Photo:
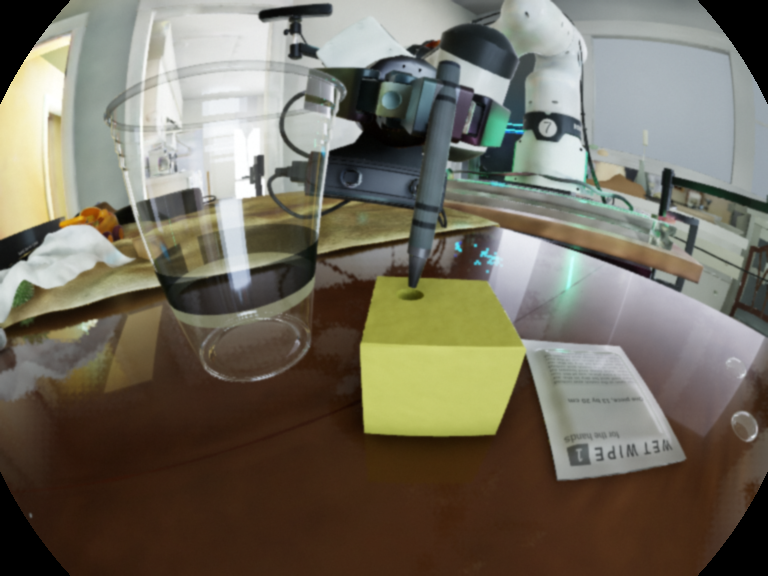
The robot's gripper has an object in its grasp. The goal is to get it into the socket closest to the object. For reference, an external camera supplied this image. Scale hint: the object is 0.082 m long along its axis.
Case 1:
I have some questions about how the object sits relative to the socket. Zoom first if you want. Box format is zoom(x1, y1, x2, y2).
zoom(340, 180, 480, 320)
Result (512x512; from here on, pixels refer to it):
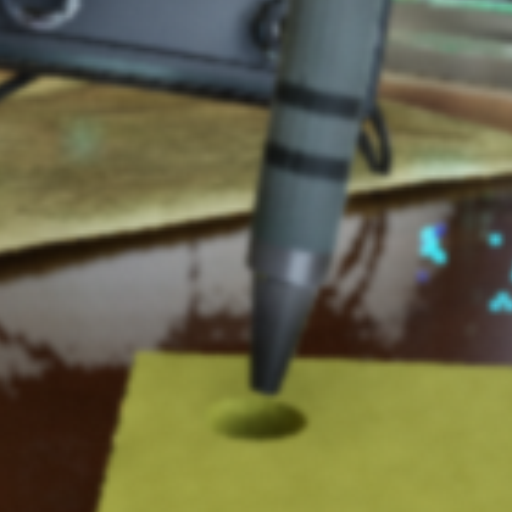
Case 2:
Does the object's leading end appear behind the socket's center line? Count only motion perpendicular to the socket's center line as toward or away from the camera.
yes
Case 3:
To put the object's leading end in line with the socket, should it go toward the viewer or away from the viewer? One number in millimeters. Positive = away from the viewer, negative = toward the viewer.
-2.4
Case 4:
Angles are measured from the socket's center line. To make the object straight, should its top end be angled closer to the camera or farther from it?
It should be angled closer to the camera.
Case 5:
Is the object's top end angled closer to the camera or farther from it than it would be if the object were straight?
It's angled farther from the camera.
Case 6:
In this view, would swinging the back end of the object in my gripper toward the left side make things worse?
No
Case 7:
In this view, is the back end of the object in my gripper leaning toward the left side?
No
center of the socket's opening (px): (254, 418)
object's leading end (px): (263, 394)
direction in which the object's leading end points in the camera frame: [-0.16, 0.94, 0.29]
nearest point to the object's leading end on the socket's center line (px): (254, 404)
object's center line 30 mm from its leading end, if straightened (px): (277, 76)
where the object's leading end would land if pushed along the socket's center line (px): (262, 408)
